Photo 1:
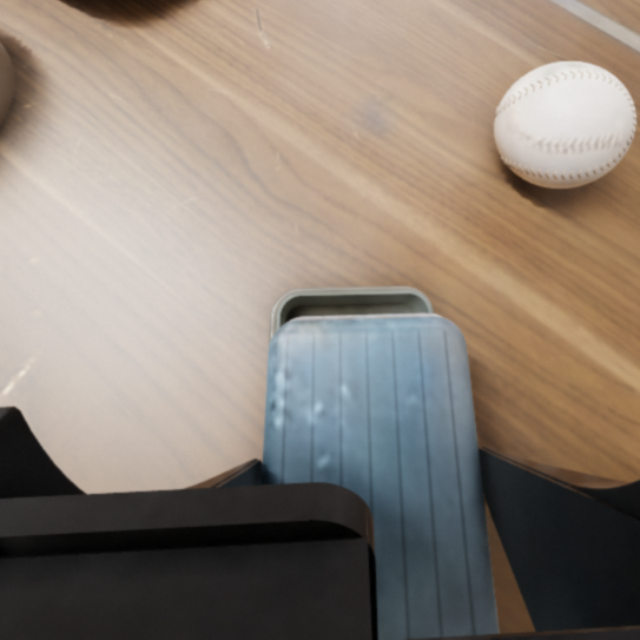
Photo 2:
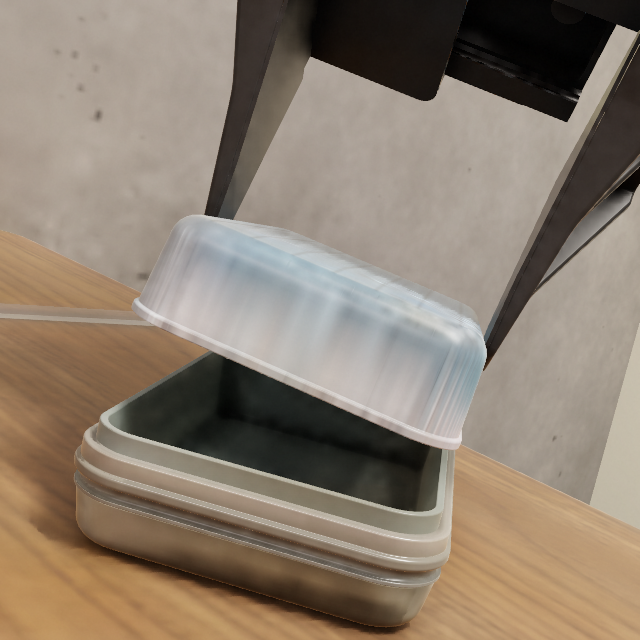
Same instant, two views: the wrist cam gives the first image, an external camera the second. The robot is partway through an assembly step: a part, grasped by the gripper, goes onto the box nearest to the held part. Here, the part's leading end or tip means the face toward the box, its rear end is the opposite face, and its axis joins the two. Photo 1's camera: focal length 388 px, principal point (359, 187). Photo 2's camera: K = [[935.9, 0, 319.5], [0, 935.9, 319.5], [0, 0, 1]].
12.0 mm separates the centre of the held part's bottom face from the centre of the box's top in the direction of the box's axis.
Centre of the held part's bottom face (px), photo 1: (370, 481)
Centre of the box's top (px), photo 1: (361, 431)
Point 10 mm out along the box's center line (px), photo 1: (365, 435)
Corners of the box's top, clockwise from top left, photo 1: (276, 292), (430, 289), (466, 603), (262, 635)
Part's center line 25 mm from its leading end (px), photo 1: (372, 509)
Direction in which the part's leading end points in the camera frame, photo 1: [0.00, 0.35, 0.94]
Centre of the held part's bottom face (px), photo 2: (323, 353)
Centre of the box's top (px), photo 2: (307, 408)
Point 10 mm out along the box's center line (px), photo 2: (316, 371)
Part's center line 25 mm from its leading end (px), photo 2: (359, 267)
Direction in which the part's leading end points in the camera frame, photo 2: [-0.38, 0.92, 0.12]
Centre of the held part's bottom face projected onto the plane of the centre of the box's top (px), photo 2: (313, 395)
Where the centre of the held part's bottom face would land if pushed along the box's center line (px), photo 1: (365, 473)

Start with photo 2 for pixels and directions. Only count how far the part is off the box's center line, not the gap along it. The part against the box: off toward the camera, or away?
away

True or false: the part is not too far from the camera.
False

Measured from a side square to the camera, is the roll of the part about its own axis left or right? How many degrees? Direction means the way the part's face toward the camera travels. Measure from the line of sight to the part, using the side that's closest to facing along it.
Left, 5.4°

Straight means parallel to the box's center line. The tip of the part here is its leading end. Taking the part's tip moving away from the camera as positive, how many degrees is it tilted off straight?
-2.4°

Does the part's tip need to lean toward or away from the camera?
It needs to lean away from the camera.

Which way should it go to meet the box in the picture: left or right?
Left

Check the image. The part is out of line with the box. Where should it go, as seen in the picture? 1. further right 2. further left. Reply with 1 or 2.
2

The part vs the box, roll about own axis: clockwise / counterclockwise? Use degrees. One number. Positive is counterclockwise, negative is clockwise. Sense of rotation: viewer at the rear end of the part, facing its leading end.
-0.8

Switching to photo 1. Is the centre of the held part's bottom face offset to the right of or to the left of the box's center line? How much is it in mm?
Right, 1.6 mm

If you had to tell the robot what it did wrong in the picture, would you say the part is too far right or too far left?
I'd say it's too far right.

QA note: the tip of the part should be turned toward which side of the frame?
Left
